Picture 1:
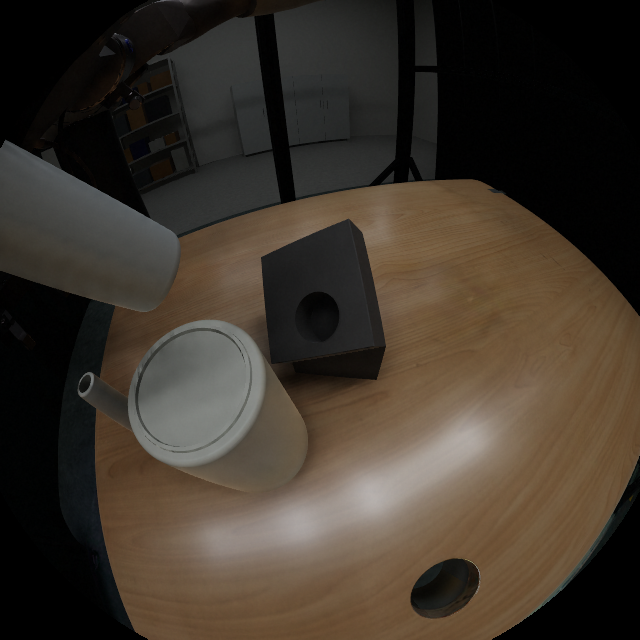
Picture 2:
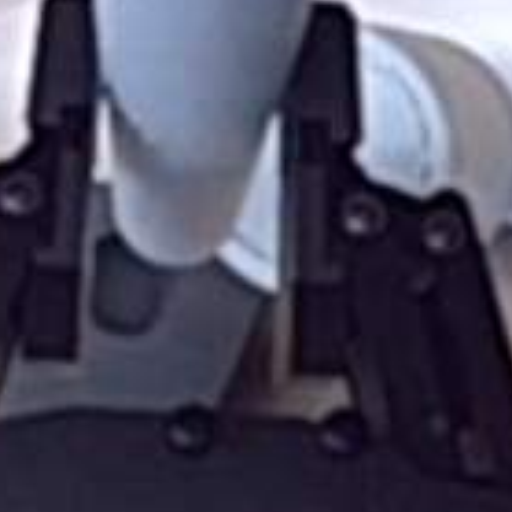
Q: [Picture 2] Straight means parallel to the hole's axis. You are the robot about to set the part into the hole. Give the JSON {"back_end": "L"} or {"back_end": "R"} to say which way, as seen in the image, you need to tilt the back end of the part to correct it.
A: {"back_end": "R"}

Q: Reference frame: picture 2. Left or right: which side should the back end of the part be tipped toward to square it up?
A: Right

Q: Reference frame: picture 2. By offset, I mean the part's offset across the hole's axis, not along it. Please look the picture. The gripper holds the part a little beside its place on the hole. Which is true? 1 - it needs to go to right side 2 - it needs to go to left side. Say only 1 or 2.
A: 1
